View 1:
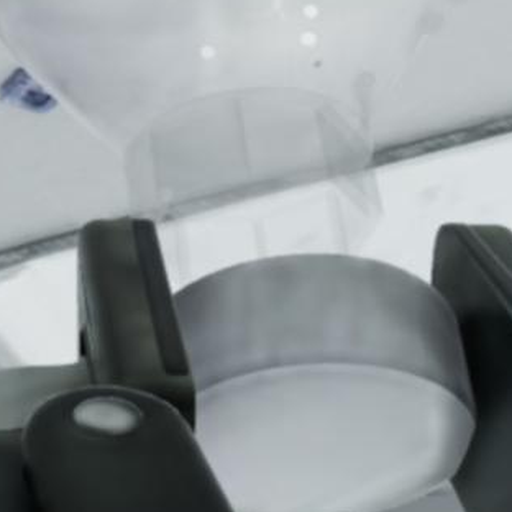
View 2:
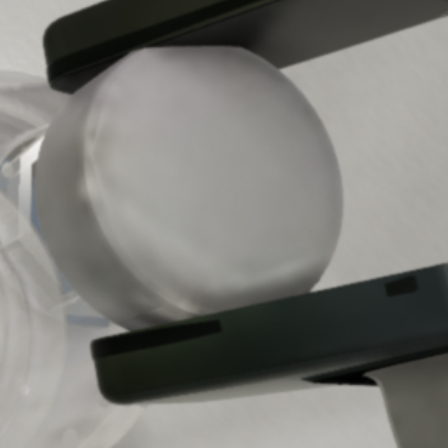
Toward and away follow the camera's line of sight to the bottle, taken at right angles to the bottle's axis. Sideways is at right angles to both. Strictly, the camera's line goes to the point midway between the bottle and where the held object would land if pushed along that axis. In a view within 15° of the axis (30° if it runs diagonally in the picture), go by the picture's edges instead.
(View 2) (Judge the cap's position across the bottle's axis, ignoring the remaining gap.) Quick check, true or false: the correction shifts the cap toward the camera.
False
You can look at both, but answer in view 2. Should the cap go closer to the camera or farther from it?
Farther
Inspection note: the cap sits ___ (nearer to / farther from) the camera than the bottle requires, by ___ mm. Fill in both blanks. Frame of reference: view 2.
Nearer to, 0.9 mm
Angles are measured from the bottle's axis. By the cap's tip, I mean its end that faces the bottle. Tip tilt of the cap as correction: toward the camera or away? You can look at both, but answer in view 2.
As correction, the tip should be tilted 5° away from the camera.
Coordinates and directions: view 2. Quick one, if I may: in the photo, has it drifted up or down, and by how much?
Down, 1.9 mm
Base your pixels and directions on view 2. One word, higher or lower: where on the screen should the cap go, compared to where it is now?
higher
